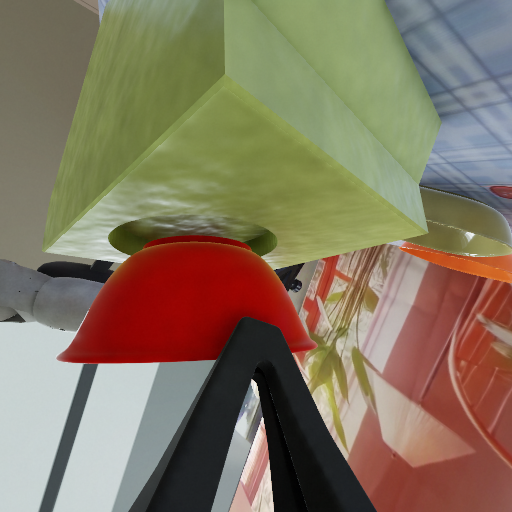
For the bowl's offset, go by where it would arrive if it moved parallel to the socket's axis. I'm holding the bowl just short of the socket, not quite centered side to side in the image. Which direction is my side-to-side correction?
Leftward.
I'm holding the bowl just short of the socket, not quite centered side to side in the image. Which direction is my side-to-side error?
Rightward.
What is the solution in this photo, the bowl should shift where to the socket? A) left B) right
A
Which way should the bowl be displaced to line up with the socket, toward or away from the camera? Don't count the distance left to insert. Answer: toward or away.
toward
